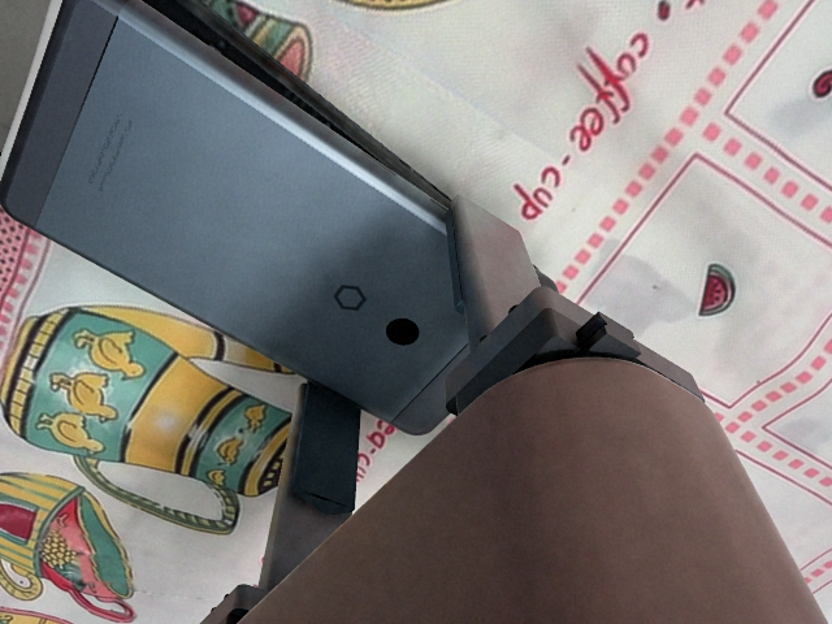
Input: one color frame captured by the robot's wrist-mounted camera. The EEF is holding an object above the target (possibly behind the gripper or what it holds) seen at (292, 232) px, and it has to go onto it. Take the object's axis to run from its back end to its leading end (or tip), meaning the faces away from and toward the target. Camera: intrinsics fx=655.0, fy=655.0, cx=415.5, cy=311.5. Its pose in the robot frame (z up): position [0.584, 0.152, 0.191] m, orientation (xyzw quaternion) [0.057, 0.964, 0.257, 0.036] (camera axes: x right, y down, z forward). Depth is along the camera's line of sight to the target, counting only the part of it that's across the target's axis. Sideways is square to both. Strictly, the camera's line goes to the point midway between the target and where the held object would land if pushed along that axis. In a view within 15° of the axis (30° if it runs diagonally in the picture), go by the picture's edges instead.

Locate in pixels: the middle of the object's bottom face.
(287, 246)

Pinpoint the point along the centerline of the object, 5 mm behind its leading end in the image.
(284, 255)

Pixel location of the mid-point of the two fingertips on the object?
(399, 318)

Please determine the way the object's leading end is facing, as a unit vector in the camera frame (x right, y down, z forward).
[0.06, -0.57, 0.82]

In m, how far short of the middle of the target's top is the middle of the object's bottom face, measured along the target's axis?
0.009 m

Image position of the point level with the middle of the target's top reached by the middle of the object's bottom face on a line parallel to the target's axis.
(293, 234)

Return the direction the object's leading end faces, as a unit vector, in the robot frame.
[-0.03, -0.08, -1.00]

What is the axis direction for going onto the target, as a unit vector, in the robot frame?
[0.00, 0.00, -1.00]

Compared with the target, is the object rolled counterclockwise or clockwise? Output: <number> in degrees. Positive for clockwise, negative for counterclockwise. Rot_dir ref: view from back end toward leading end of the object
-3

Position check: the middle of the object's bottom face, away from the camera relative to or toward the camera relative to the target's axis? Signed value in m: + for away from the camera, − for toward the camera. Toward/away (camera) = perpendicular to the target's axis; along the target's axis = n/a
0.001

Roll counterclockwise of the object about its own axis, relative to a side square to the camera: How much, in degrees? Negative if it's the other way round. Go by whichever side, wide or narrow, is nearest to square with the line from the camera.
-8

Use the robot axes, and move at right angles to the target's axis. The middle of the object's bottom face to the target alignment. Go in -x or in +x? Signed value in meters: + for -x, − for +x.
0.000

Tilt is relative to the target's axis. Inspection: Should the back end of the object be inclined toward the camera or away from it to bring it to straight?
The back end should be inclined 5° toward the camera.

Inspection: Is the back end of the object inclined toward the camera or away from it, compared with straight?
The back end is inclined 5° away from the camera.

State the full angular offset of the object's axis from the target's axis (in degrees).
5 degrees
